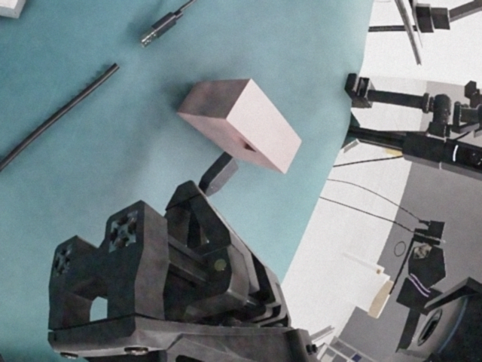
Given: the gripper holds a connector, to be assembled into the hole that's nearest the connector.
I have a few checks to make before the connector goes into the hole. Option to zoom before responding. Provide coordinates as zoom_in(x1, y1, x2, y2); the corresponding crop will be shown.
zoom_in(150, 90, 260, 200)
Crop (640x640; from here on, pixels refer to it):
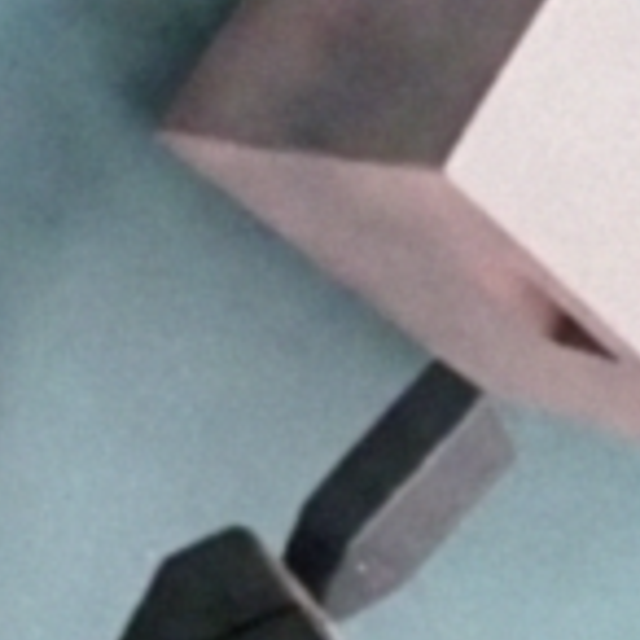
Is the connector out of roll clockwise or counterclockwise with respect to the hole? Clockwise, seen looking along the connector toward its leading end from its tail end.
clockwise
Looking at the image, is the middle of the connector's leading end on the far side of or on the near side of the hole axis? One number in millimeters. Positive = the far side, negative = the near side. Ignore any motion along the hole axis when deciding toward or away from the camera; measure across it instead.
-3.1
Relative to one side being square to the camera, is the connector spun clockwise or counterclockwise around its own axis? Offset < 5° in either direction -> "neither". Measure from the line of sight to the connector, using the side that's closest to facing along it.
counterclockwise
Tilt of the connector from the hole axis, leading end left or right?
right
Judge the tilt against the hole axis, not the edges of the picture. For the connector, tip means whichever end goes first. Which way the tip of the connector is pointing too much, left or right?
It points too much to the right.
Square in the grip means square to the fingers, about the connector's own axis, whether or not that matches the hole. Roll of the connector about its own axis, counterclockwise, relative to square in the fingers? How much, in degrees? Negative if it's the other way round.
-18
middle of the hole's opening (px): (537, 309)
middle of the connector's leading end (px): (482, 404)
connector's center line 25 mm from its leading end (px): (339, 562)
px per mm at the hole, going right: 8.2
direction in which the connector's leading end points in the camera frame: [0.66, -0.74, 0.14]
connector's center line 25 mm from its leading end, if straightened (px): (378, 590)
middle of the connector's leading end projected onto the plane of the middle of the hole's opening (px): (539, 303)
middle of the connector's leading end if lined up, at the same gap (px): (480, 409)
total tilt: 13°
